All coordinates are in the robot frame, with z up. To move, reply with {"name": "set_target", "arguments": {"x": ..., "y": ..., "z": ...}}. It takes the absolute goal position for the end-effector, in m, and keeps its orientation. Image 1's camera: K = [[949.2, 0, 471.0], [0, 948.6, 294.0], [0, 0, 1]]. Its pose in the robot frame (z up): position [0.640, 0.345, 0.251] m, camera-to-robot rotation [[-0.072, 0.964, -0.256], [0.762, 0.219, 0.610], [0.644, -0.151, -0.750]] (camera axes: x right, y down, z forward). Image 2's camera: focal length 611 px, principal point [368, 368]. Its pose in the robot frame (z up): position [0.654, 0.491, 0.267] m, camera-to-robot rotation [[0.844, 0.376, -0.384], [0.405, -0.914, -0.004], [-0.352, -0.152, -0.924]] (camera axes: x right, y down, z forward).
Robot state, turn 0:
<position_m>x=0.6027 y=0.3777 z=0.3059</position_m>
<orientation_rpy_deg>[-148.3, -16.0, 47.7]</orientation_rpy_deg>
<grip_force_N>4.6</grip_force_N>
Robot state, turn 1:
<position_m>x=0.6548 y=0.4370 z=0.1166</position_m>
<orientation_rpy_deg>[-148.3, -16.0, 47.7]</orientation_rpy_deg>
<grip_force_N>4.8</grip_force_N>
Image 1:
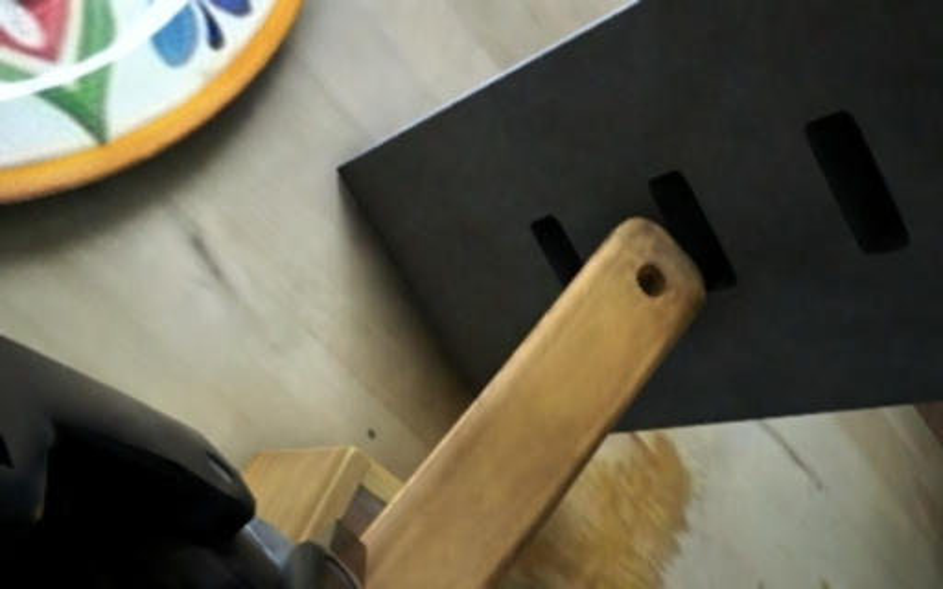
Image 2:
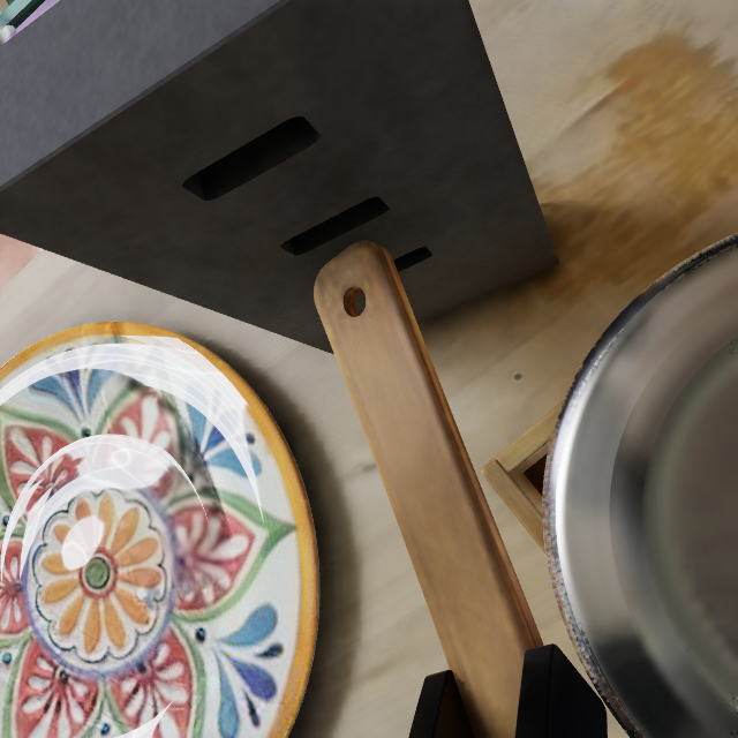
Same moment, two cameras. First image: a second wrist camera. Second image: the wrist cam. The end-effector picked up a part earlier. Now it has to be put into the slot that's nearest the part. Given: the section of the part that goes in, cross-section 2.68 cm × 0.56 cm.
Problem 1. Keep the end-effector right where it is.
{"name": "set_target", "arguments": {"x": 0.6548, "y": 0.4370, "z": 0.1166}}
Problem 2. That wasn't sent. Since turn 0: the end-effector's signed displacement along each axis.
x=0.0521 y=0.0593 z=-0.1893
